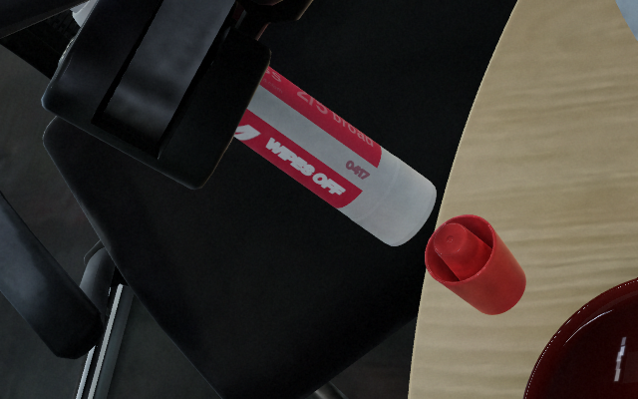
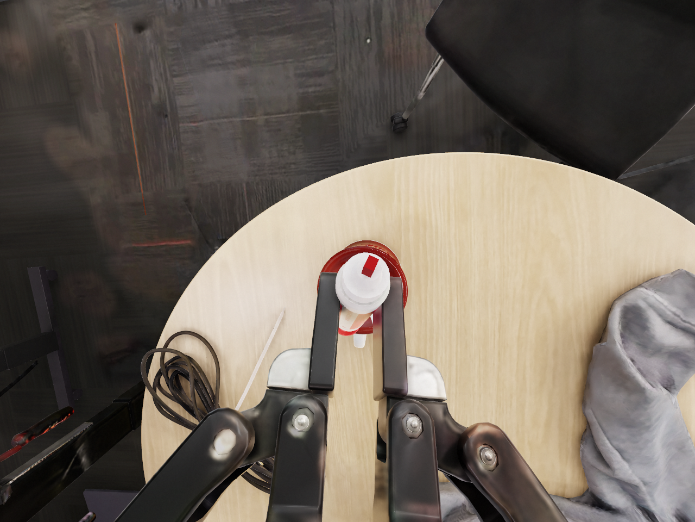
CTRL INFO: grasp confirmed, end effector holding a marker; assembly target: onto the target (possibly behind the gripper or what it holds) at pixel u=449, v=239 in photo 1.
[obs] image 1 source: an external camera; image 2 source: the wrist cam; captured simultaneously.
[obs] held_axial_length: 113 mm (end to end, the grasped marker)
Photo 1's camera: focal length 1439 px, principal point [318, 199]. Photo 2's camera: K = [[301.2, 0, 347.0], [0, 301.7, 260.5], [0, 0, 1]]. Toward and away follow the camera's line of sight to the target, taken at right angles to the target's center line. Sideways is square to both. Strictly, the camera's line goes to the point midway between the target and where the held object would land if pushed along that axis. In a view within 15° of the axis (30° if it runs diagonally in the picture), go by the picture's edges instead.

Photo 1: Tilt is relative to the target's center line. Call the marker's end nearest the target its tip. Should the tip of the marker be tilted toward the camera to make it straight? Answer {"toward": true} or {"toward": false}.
{"toward": false}
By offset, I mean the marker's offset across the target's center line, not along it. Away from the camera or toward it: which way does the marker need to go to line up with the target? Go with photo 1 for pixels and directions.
toward
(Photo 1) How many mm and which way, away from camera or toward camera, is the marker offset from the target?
8 mm away from the camera.
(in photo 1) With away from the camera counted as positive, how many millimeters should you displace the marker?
-8 mm
